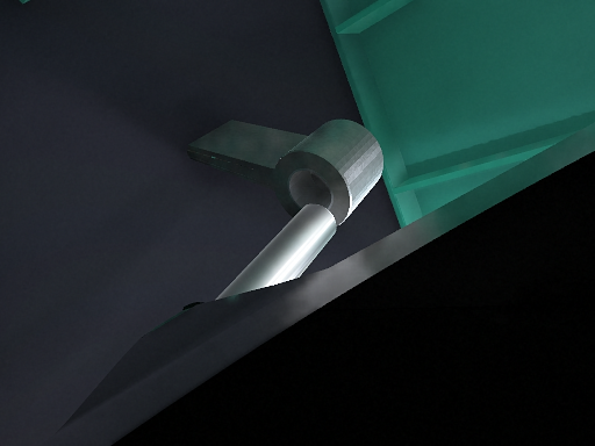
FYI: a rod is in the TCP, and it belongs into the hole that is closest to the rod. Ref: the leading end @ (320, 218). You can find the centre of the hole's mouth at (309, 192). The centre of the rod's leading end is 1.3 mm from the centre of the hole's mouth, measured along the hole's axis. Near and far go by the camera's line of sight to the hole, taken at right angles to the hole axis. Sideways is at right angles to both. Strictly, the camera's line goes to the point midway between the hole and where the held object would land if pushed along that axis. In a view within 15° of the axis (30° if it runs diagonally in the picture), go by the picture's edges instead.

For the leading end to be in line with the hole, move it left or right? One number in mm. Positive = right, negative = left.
-6.4
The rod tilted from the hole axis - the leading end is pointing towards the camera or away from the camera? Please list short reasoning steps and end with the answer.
If it were straight, the rod would be seen about 44° from end-on
It's seen about 49° from end-on
Its back end leans 49 - 44 = 5° away from the camera, so its leading end points towards the camera
=> Towards
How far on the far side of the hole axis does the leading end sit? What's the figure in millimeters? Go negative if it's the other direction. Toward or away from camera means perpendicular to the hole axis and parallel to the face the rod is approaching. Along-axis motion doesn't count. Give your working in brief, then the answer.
Leading end at (320, 218), hole at (309, 192)
Gap along the axis ≈ 1.3 mm
Pushed straight in, it lands at (322, 216)
Its miss has a component of 8.0 px away from the camera
Scale that way ≈ 2.99 px/mm
Offset = 8.0 / 2.99 = 2.7 mm
=> 2.7
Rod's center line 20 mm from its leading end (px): (274, 270)
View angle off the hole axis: 42 degrees
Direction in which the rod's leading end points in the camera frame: [0.53, -0.57, 0.63]
